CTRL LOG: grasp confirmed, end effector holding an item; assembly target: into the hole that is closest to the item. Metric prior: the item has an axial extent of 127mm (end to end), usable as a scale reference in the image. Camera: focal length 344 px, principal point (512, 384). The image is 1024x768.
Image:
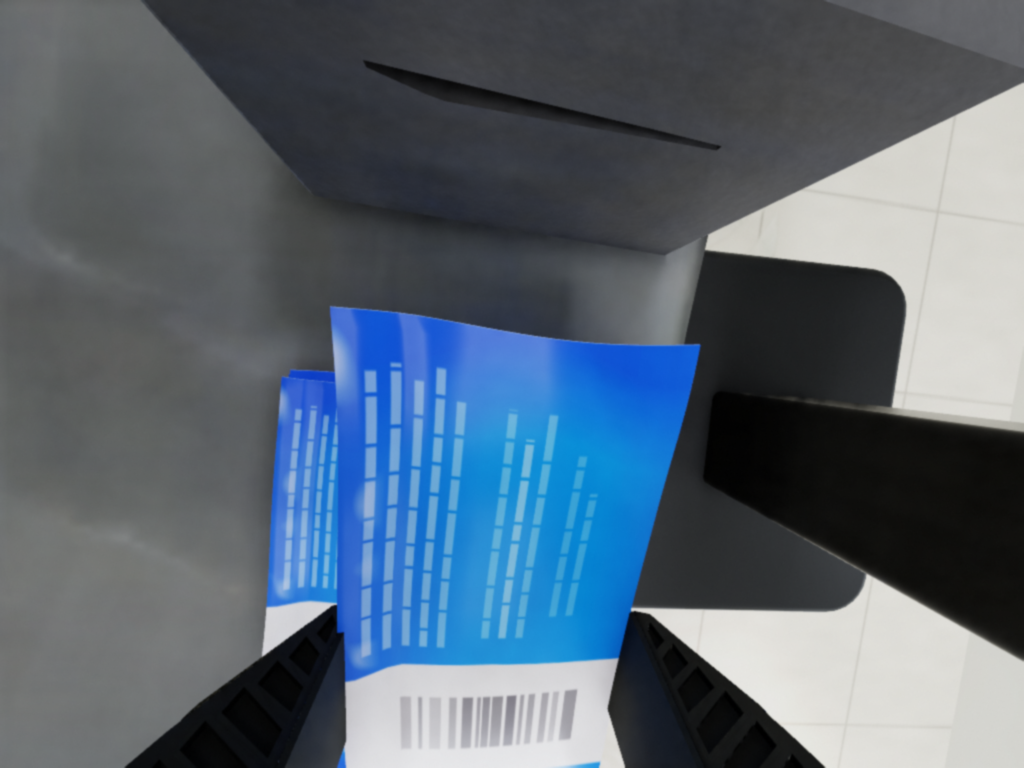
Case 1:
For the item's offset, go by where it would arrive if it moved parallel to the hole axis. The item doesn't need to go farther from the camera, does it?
Yes, it does.
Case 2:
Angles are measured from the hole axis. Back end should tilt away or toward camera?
toward
